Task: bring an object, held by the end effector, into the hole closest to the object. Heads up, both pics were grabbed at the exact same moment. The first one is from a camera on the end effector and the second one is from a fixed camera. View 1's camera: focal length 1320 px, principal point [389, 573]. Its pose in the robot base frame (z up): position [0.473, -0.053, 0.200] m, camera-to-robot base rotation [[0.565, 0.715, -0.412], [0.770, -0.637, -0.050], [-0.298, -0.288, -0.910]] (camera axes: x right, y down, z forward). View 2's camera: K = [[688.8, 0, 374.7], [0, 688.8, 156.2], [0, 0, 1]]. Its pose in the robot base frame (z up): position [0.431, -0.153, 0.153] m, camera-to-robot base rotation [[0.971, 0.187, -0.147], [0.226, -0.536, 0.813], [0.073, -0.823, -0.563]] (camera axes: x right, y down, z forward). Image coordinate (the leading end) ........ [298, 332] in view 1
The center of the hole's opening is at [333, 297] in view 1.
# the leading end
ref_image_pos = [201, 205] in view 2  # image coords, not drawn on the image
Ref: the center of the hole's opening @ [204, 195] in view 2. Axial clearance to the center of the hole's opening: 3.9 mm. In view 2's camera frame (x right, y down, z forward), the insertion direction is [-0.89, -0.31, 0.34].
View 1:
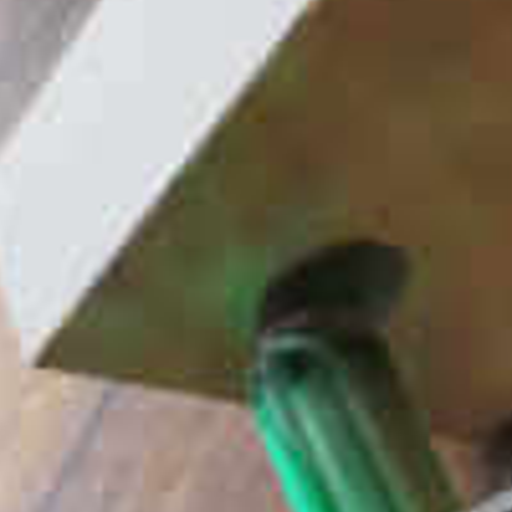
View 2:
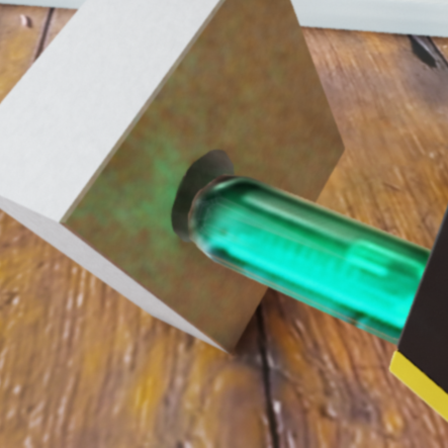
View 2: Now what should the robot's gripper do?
Move the object 2.1 mm up in the image and 5.8 mm away from the camera. Then slide it straight in.
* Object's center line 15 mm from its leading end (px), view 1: [342, 428]
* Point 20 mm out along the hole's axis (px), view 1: [390, 422]
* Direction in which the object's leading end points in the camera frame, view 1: [-0.38, -0.85, 0.36]
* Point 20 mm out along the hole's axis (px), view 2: [281, 227]
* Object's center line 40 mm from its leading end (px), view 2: [373, 280]
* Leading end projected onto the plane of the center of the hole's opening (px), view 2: [186, 199]
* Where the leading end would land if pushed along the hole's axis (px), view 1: [287, 308]
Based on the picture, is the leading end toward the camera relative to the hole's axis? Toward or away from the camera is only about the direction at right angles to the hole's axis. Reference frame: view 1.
Yes
